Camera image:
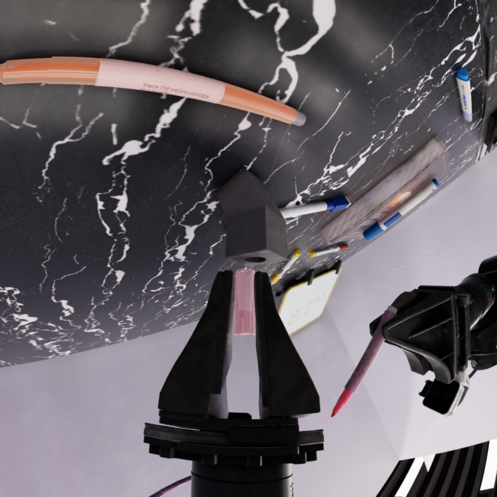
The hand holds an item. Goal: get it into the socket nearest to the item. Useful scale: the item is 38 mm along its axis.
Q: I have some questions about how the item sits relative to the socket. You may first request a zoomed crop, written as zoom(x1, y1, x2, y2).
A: zoom(190, 220, 310, 340)
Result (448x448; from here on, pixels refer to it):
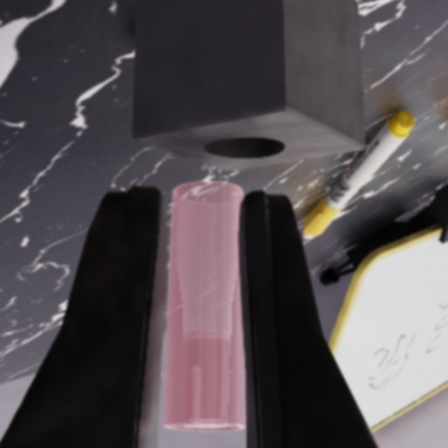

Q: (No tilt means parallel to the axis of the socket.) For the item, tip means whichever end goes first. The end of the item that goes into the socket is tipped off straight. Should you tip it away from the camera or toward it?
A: toward

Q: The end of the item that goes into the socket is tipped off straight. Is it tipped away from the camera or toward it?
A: away

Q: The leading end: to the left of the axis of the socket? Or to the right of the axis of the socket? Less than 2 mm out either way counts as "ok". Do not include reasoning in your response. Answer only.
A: Left

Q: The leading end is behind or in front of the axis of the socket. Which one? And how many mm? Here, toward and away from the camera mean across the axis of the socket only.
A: Behind, 1.5 mm

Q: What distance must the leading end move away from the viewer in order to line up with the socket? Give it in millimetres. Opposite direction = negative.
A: -1.5
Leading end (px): [209, 192]
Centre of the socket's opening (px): [244, 148]
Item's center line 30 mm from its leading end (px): [206, 374]
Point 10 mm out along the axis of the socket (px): [245, 207]
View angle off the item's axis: 71 degrees
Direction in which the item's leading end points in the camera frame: [0.01, -0.91, 0.42]
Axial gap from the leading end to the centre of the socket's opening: 7.1 mm
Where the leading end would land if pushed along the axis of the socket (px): [209, 150]
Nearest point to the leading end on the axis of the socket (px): [245, 190]
